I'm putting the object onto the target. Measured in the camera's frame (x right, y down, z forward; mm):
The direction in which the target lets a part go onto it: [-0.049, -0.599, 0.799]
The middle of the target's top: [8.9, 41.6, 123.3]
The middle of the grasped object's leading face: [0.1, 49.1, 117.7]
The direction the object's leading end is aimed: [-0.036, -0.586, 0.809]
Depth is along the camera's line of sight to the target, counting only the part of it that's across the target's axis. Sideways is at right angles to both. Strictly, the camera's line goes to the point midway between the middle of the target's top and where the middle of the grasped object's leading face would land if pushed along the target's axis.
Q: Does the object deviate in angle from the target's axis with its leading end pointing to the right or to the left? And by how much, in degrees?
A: Right, 1°
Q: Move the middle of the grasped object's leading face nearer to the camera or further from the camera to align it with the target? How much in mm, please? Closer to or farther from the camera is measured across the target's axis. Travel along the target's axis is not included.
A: Nearer, 1.9 mm
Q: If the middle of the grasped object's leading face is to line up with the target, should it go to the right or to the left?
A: Right
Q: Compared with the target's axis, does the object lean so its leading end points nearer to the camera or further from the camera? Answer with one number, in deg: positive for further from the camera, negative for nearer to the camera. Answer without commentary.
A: 1
